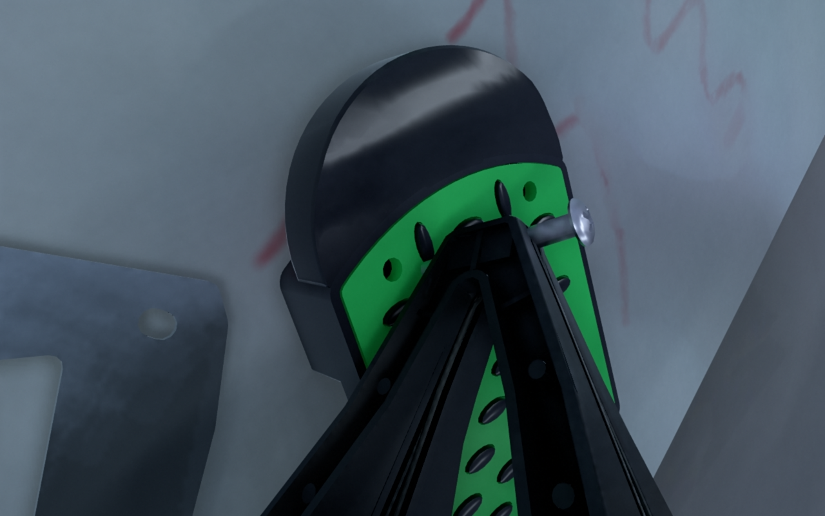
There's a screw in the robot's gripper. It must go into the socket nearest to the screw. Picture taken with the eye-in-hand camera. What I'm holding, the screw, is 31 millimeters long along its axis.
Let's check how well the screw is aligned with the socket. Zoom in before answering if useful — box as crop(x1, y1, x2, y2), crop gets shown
crop(360, 120, 610, 370)
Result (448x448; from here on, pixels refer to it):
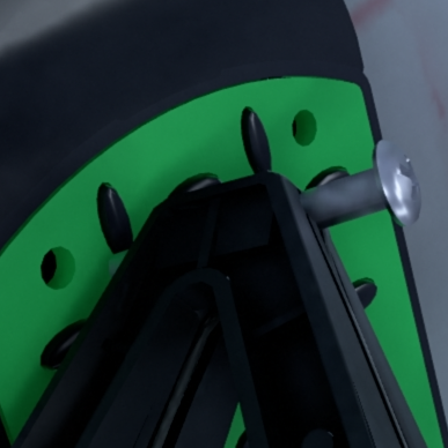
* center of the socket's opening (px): (58, 268)
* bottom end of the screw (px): (119, 272)
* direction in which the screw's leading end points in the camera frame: [-0.81, 0.28, 0.52]
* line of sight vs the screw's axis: 60°
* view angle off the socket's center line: 37°
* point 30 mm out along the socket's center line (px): (283, 300)
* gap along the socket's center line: 2.6 mm
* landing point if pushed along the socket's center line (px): (103, 270)
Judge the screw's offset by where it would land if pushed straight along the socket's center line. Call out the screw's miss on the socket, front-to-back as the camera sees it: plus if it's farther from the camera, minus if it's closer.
+5.7 mm
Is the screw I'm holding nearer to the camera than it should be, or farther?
It's farther than it should be.
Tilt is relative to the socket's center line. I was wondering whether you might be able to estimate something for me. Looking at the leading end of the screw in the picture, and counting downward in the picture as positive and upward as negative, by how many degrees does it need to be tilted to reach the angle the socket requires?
-22°
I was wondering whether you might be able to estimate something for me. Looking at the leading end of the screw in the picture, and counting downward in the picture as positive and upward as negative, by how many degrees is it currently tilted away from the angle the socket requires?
+22°
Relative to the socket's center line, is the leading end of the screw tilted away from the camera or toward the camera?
toward
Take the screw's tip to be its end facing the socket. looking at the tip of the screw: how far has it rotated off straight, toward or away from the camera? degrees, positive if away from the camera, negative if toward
-17°
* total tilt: 28°
